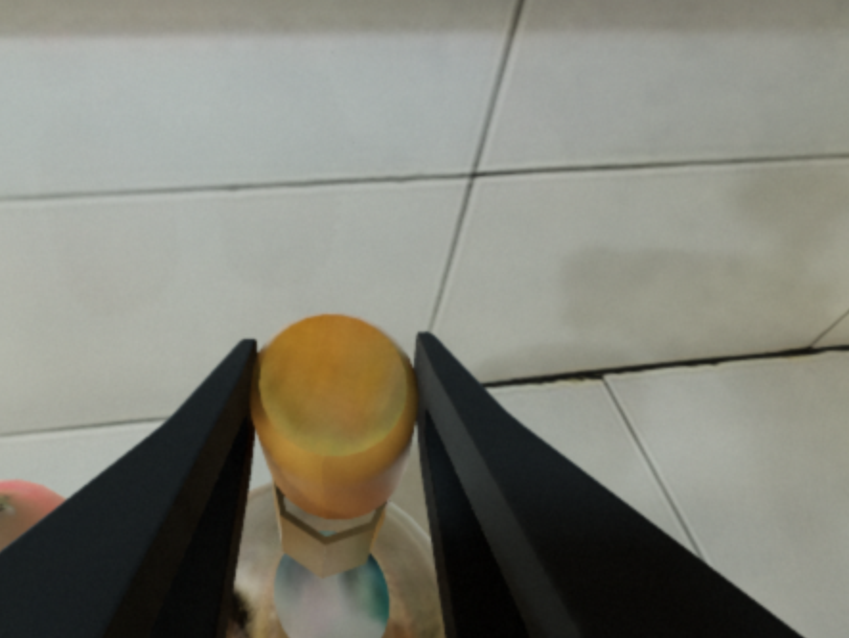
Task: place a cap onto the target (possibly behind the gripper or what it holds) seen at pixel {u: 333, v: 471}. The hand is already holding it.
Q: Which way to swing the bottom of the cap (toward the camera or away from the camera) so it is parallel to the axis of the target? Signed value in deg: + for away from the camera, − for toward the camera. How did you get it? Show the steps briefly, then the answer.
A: If it were straight, the cap would be seen about 24° from end-on
It's seen about 21° from end-on
Its top leans 24 - 21 = 3° toward the camera, so its bottom points away from the camera
So: -3

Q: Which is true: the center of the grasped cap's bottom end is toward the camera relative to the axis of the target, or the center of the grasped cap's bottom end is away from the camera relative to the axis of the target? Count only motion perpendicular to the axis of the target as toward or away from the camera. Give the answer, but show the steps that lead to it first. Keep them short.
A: Bottom at (336, 436), target at (333, 471)
Gap along the axis ≈ 3.3 mm
Pushed straight on, it lands at (335, 442)
Its miss has a component of 28.6 px away from the camera
Scale that way ≈ 4.52 px/mm
Offset = 28.6 / 4.52 = 6.3 mm
So: Away
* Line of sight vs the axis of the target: 21°
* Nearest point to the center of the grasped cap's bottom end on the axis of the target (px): (333, 465)
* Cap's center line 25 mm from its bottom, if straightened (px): (342, 380)
